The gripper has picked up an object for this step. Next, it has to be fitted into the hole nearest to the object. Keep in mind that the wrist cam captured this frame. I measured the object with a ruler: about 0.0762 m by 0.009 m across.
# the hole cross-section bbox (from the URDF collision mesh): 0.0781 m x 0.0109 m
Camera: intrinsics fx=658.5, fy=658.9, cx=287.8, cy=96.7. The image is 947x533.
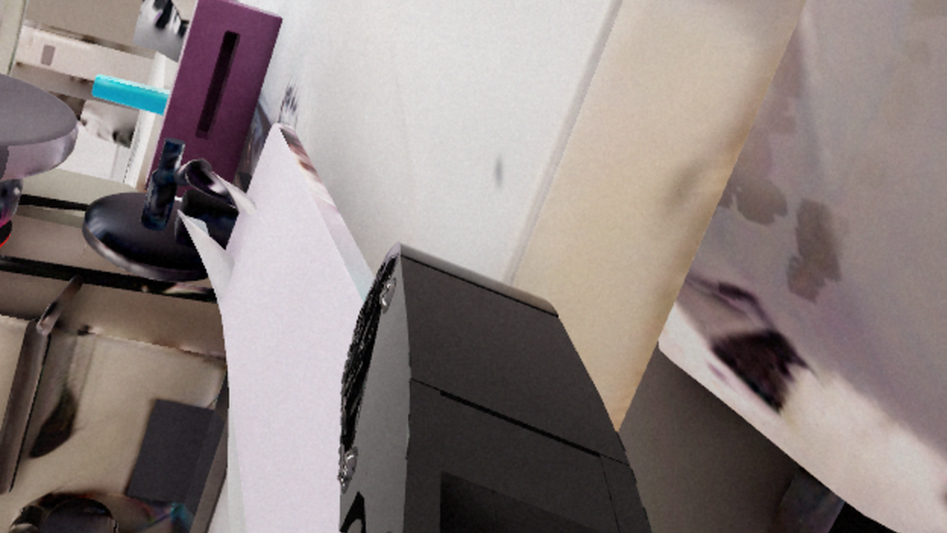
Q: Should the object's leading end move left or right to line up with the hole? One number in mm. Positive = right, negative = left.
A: -5
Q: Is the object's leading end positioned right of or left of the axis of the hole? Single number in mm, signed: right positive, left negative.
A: 5
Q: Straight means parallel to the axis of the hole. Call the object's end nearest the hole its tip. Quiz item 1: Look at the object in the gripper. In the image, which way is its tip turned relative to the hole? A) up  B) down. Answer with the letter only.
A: A
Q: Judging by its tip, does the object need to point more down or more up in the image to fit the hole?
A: down
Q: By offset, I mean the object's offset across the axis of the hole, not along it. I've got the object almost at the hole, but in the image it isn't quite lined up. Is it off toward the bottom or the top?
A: bottom
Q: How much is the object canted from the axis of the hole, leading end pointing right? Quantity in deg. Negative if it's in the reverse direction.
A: 0
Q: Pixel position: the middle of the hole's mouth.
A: [217, 86]
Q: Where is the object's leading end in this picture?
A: [253, 200]
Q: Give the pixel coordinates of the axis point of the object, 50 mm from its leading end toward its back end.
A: [269, 259]
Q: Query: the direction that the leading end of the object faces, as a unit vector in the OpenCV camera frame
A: [-0.17, -0.27, 0.95]
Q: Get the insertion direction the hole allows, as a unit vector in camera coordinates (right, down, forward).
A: [-0.16, -0.23, 0.96]
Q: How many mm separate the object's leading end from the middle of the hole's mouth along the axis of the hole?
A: Can't tell exactly from nearly end-on: probably 160 to 207 mm. A side view would settle it.
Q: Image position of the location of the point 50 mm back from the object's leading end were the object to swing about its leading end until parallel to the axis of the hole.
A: [268, 254]
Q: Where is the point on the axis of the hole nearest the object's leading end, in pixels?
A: [241, 177]
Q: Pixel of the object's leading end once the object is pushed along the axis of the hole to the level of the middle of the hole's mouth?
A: [225, 101]
